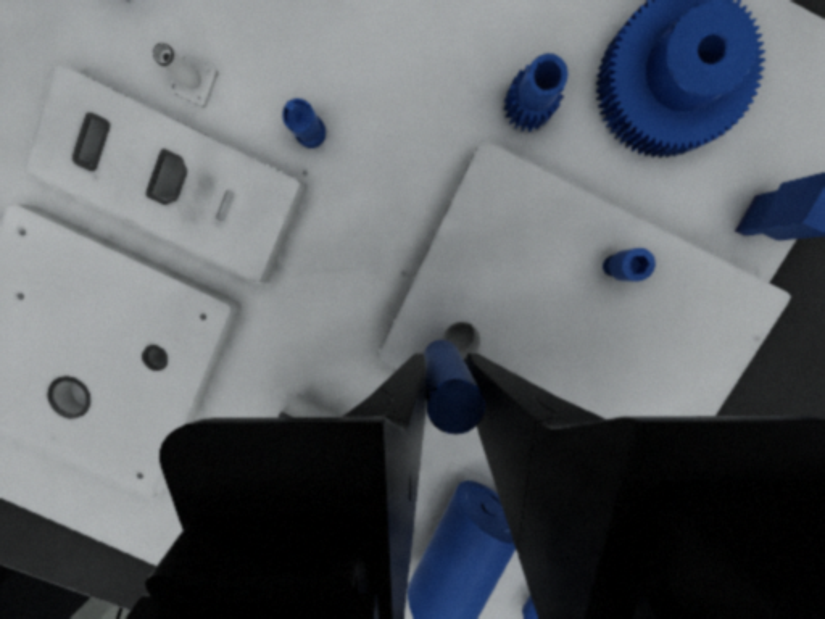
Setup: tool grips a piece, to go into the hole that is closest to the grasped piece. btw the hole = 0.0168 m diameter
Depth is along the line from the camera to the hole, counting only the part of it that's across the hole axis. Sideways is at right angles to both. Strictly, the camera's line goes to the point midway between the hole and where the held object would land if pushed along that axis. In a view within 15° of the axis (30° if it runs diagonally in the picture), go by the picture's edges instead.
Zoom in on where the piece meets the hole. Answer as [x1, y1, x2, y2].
[350, 280, 520, 450]
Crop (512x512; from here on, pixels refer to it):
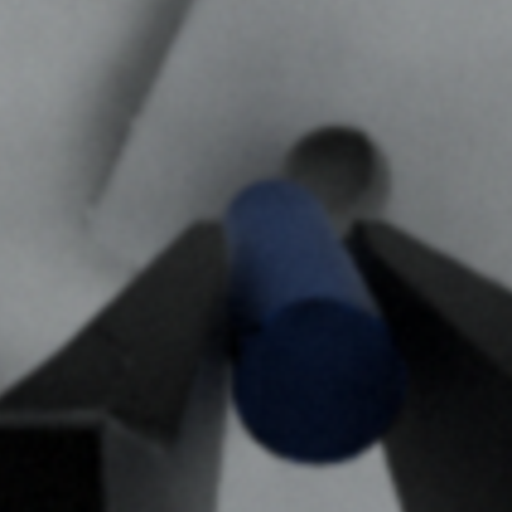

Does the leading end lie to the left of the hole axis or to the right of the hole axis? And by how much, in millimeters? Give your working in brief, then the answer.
Leading end at x=274, y=230, hole at x=335, y=182
Gap along the axis ≈ 1.9 mm
Pushed straight in, it lands at x=273, y=227
Its miss has a component of 74.8 px to the left
Scale that way ≈ 6.67 px/mm
Offset = 74.8 / 6.67 = 11.2 mm
Answer: 11.2 mm left

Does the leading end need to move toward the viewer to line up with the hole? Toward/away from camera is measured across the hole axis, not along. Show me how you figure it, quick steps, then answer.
Leading end at x=274, y=230, hole at x=335, y=182
Gap along the axis ≈ 1.9 mm
Pushed straight in, it lands at x=273, y=227
Its miss has a component of 15.5 px away from the viewer
Scale that way ≈ 6.55 px/mm
Offset = 15.5 / 6.55 = 2.4 mm
Answer: Yes
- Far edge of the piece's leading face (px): x=296, y=278
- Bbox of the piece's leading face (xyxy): [220, 177, 328, 283]
